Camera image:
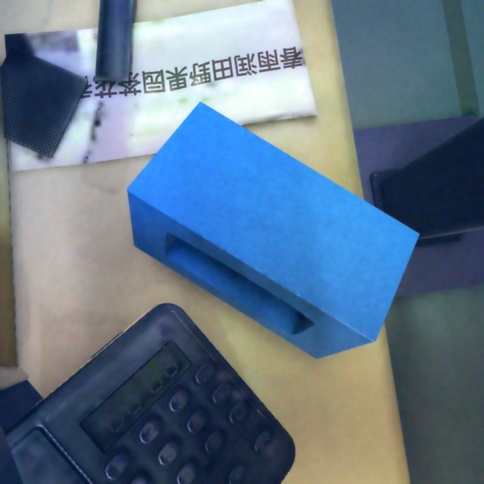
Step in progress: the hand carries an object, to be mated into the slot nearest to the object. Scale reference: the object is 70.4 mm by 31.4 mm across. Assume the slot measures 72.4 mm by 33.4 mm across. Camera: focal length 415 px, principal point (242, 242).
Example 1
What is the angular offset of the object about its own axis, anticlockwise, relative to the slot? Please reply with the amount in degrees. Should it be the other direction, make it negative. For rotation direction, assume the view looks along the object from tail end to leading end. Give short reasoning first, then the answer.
Across its leading end, its midline runs from (166, 307) to (281, 441)
Matched to the slot, that would run from (163, 311) to (288, 441)
So it's rolled about 11° clockwise
Final answer: -11
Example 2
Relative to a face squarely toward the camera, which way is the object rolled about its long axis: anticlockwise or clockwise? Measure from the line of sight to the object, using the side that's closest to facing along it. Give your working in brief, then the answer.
Across its leading end, its midline runs from (166, 307) to (281, 441)
Square to the camera, that would run from (162, 312) to (290, 441)
So it's rolled about 13° clockwise
Final answer: clockwise
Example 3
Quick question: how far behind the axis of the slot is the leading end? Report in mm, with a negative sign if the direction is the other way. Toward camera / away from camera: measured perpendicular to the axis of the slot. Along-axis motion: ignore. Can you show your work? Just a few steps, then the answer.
Leading end at (224, 374), slot at (234, 286)
Gap along the axis ≈ 36.8 mm
Pushed straight in, it lands at (271, 290)
Its miss has a component of 15.0 px toward the viewer
Scale that way ≈ 0.81 px/mm
Offset = 15.0 / 0.81 = 18.5 mm
Final answer: -18.5
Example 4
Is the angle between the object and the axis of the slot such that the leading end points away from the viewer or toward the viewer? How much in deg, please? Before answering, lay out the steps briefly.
If it were straight, the object would be seen about 82° from end-on
It's seen about 71° from end-on
Its tail end leans 82 - 71 = 11° toward the viewer, so its leading end points away from the viewer
Final answer: away, 11°
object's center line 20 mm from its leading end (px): (184, 417)
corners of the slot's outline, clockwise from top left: (165, 228), (319, 322), (293, 336), (164, 255)
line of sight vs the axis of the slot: 71°
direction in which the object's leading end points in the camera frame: [0.64, -0.55, 0.54]
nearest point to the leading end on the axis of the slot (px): (189, 361)
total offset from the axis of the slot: 23.1 mm
